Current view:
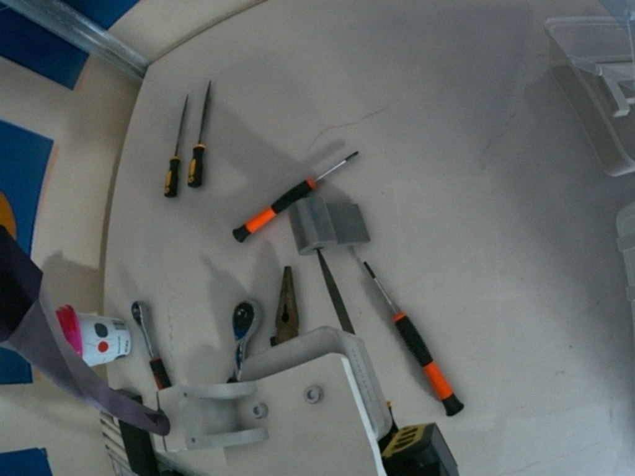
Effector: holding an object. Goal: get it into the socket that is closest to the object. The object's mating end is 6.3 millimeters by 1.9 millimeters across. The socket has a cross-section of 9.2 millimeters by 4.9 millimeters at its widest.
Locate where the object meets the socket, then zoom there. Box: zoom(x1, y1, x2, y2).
zoom(260, 210, 360, 310)
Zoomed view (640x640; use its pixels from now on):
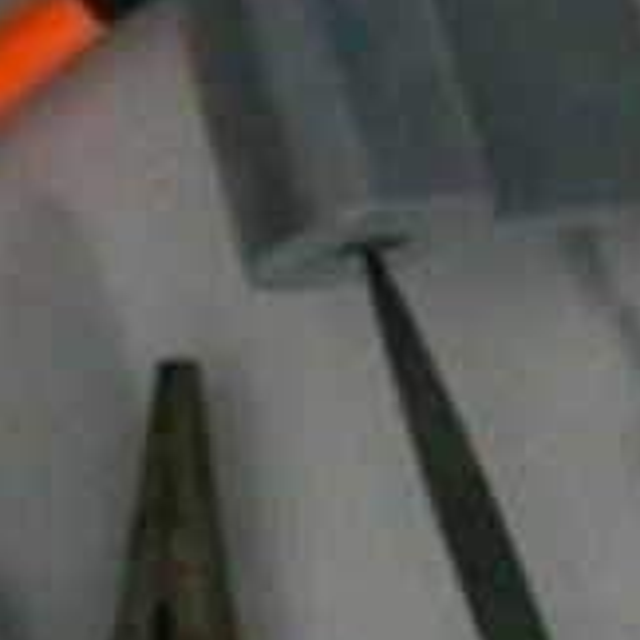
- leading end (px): (370, 254)
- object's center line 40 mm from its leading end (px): (492, 580)
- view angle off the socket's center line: 75 deg
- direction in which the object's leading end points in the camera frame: [-0.32, -0.84, 0.43]
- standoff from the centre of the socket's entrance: 2.3 mm
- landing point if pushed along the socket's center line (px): (364, 235)
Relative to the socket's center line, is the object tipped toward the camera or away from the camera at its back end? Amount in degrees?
toward, 9 deg
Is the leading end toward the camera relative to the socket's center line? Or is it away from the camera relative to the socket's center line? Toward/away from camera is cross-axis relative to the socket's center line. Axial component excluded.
toward
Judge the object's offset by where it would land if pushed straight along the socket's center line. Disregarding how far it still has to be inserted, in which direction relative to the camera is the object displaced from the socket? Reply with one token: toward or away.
toward
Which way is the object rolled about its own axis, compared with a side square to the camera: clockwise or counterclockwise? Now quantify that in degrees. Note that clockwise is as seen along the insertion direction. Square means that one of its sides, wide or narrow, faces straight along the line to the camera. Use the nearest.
Hard to tell from this view: probably between 48 deg clockwise and 14 deg clockwise. A closer look or another angle would help.
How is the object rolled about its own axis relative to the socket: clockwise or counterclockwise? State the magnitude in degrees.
Unclear from this view: somewhere between 6 deg clockwise and 28 deg counterclockwise. A closer look or another angle would help.
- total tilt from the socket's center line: 10 deg
